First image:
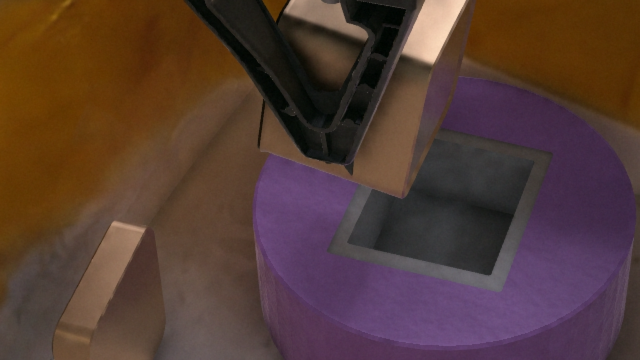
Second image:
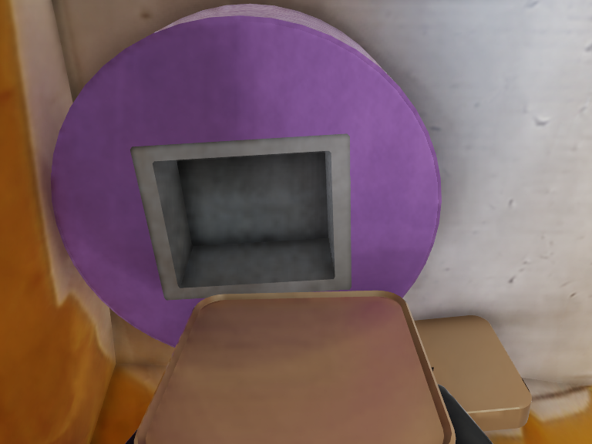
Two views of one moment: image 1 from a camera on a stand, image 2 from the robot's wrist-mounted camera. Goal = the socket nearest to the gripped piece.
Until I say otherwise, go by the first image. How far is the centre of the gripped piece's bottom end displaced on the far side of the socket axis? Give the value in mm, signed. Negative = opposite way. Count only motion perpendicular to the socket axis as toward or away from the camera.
-6

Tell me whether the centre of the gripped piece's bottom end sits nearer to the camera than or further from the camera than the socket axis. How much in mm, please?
nearer, 6 mm

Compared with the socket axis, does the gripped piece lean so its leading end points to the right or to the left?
left
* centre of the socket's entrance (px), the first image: (442, 200)
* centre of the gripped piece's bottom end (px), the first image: (356, 129)
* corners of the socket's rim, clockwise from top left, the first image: (399, 130), (535, 160), (490, 277), (346, 243)
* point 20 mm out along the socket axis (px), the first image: (443, 149)
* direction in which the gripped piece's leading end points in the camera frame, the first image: [-0.12, 0.70, 0.71]
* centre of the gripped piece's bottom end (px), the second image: (303, 364)
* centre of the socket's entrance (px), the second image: (249, 224)
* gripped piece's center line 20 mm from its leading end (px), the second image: (301, 428)
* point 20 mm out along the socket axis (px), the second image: (244, 265)
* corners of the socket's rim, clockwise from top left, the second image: (150, 161), (332, 150), (334, 279), (178, 288)
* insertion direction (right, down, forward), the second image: [-0.02, -0.49, 0.87]
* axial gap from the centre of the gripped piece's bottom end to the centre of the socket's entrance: 34 mm
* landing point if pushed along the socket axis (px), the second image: (299, 280)
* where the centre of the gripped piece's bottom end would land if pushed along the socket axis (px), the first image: (359, 216)
